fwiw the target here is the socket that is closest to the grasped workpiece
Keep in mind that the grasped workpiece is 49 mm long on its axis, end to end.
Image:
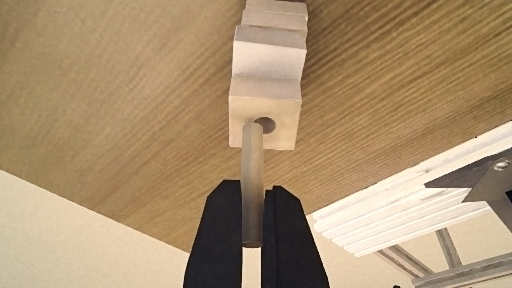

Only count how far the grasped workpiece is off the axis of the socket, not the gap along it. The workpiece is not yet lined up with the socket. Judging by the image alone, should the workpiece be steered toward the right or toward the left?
Toward the right

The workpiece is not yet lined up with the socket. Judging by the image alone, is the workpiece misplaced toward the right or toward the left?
Toward the left

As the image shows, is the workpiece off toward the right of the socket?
No

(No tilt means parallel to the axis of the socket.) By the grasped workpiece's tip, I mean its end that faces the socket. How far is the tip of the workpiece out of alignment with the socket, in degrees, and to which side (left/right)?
2 degrees, left

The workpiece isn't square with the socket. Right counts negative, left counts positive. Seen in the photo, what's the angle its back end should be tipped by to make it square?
2°

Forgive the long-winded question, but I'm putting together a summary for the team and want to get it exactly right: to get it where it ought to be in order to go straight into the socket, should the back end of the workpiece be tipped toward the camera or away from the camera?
Toward
